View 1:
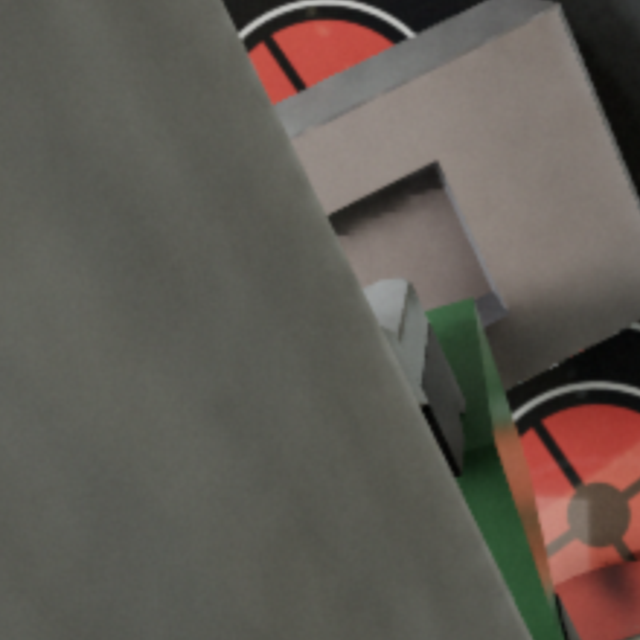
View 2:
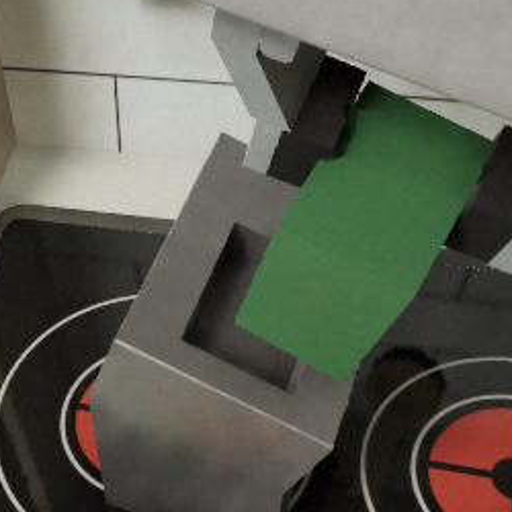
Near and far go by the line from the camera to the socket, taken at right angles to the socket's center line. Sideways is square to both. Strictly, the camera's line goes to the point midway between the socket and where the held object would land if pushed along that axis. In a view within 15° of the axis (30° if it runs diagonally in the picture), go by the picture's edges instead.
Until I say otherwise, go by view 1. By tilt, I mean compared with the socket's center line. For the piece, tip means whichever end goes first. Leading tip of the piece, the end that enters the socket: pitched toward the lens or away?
Away
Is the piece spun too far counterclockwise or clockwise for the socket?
Clockwise
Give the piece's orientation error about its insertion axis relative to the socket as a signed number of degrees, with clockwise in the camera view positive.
7°
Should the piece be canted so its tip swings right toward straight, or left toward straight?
Left
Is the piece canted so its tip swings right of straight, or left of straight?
Right
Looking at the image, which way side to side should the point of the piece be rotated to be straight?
Left
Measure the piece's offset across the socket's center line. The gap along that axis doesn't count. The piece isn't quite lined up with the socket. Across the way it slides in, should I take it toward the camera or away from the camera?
toward
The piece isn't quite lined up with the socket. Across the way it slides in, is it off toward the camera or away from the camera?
away
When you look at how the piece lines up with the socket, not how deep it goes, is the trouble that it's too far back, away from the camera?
Yes
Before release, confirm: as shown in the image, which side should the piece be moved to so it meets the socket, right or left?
Right
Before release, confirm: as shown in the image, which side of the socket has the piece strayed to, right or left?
Left
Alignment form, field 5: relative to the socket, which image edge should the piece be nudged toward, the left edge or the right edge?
Right edge
